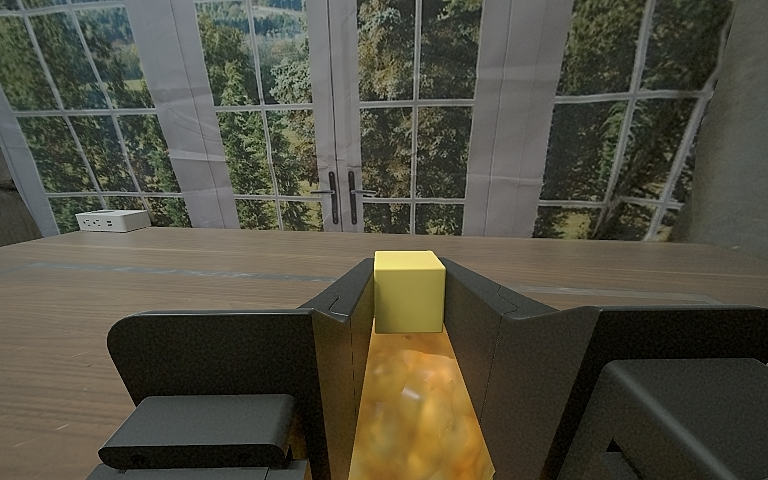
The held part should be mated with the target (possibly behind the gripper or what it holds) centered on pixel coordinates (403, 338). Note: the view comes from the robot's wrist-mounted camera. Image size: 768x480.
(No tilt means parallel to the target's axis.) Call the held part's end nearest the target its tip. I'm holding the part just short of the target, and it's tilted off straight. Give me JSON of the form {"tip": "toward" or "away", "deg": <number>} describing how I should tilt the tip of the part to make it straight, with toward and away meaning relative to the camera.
{"tip": "away", "deg": 5}
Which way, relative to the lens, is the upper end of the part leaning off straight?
Away from the lens
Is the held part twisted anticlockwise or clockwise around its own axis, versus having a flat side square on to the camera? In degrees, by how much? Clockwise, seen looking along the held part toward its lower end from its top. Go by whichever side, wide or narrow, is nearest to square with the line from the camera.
Anticlockwise, 6°
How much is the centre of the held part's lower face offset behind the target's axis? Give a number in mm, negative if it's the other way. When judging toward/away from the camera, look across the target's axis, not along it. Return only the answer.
5.8
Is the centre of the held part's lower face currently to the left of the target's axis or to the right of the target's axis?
Right
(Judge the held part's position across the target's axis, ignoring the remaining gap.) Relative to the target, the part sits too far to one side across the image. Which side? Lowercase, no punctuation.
right
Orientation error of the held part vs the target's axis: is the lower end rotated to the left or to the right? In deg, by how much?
0°
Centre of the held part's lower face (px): (405, 317)
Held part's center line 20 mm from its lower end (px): (406, 269)
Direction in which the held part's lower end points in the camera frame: [0.00, 0.98, 0.20]
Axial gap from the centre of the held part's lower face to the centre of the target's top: 5.5 mm
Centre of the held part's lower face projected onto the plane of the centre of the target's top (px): (405, 329)
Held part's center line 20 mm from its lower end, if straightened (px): (406, 271)
